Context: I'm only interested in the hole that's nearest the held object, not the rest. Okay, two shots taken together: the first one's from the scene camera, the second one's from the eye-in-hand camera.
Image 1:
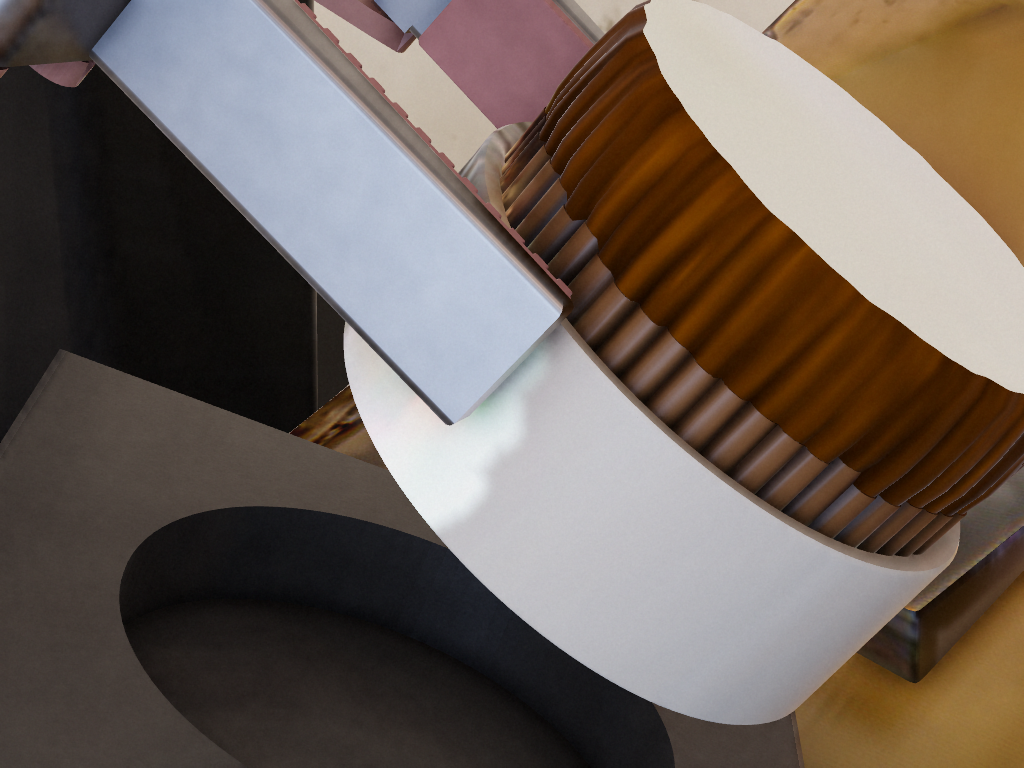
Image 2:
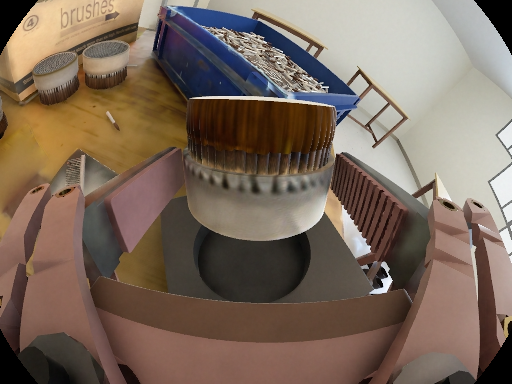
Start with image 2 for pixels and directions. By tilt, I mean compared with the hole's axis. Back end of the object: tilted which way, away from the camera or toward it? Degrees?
Away from the camera, 17°
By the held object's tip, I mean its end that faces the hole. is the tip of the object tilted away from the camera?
no
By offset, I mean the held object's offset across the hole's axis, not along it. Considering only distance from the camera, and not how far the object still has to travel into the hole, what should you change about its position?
Move it closer to the camera
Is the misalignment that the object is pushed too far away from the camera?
Yes
